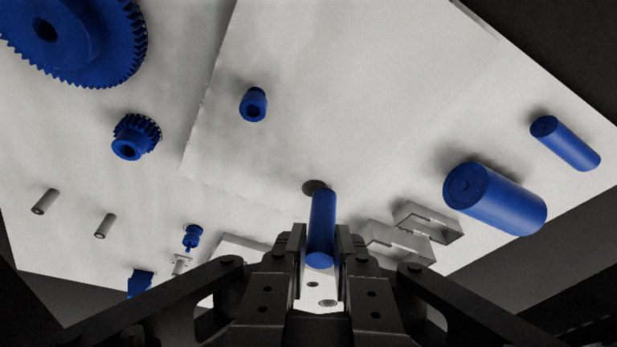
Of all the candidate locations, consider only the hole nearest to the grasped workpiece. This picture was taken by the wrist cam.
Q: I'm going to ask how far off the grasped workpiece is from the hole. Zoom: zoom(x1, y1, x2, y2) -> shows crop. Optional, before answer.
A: zoom(300, 170, 450, 320)
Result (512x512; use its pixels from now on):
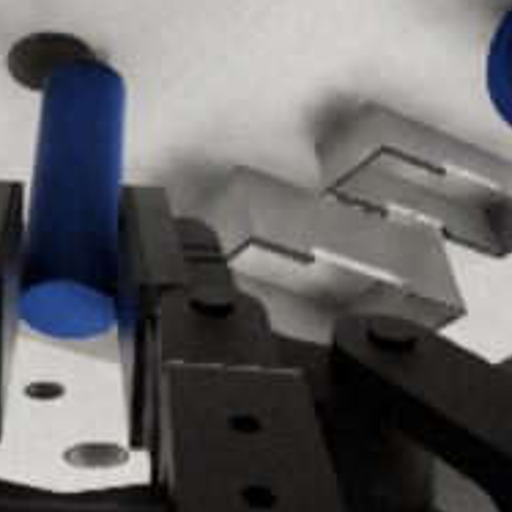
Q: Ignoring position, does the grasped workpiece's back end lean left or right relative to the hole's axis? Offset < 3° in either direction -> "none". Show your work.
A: Leading end at x=84, y=87
30 mm back along its center line: x=74, y=213
If it were straight, that would be at x=91, y=220
The difference has a component of 16.5 px left
At about 5.89 px/mm, that's 16.5 / 5.89 = 2.8 mm
Its back end leans asin(2.8 / 30) = 5° that way, so its leading end points right
Answer: Left
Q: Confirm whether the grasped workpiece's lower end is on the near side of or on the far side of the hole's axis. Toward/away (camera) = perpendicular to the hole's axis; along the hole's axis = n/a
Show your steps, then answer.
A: Leading end at x=84, y=87, hole at x=51, y=63
Gap along the axis ≈ 2.5 mm
Pushed straight in, it lands at x=84, y=78
Its miss has a component of 15.8 px to the far side
Scale that way ≈ 3.55 px/mm
Offset = 15.8 / 3.55 = 4.5 mm
Answer: Far side
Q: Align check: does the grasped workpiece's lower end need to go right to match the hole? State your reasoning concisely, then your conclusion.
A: Leading end at x=84, y=87, hole at x=51, y=63
Gap along the axis ≈ 2.5 mm
Pushed straight in, it lands at x=84, y=78
Its miss has a component of 32.6 px right
Scale that way ≈ 5.2 px/mm
Offset = 32.6 / 5.2 = 6.3 mm
Answer: No
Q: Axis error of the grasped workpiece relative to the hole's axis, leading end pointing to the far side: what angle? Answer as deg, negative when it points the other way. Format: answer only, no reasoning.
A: 4
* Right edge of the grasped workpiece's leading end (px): x=126, y=89
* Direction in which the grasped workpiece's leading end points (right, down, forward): [0.10, -0.64, 0.76]
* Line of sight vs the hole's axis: 47°
